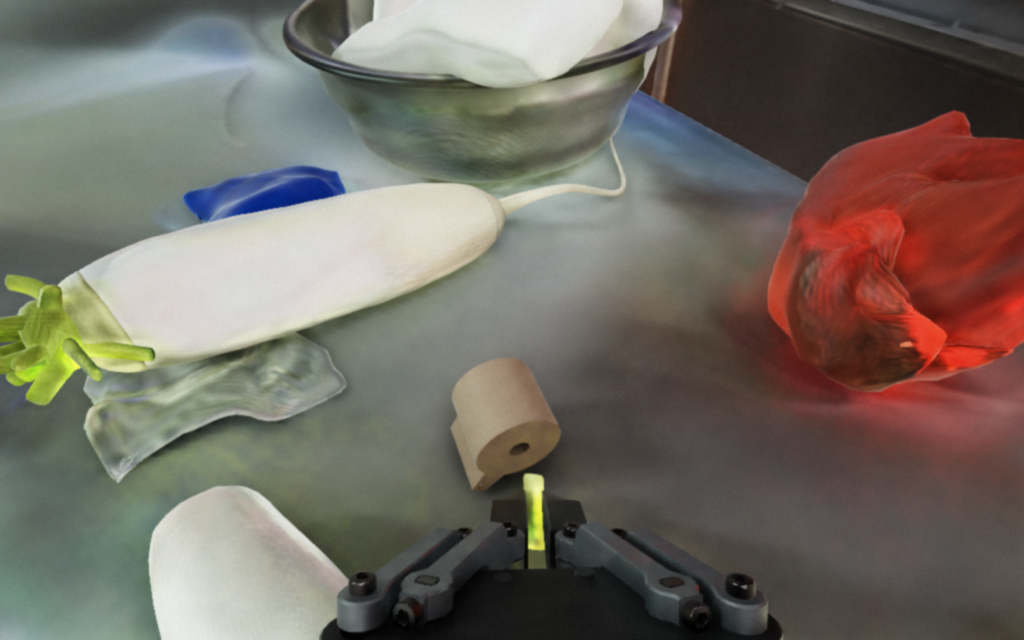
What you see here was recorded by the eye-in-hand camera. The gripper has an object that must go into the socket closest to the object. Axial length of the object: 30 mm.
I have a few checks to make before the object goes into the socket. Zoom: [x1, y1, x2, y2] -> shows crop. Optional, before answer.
[460, 380, 620, 540]
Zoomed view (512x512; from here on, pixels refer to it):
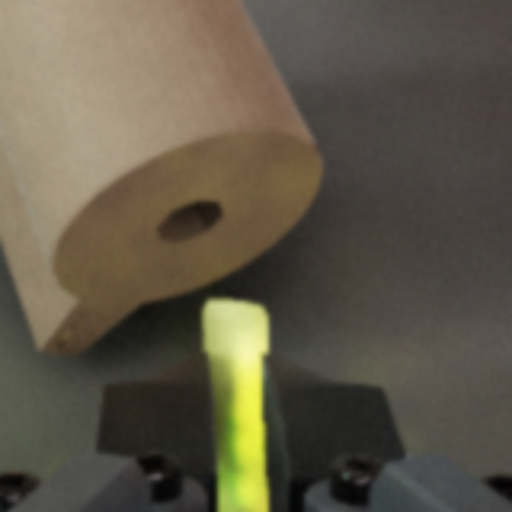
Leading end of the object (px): [233, 299]
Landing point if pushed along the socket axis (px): [188, 198]
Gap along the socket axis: 16.2 mm
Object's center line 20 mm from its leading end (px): [237, 460]
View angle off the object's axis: 77 deg
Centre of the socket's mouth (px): [190, 221]
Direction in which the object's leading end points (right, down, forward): [0.00, -0.87, 0.49]
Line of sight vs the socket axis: 62 deg
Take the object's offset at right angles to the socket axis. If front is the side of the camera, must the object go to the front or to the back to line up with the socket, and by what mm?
To the back, 6.2 mm.
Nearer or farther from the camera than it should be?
nearer
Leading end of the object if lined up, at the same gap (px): [234, 321]
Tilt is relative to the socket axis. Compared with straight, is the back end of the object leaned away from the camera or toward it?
Away from the camera
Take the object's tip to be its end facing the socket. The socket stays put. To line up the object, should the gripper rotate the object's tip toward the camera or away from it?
Rotate the tip 11° away from the camera.
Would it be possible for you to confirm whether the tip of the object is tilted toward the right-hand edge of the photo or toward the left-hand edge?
It is tilted toward the right-hand edge.
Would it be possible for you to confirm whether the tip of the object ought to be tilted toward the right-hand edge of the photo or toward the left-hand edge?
It ought to be tilted toward the left-hand edge.
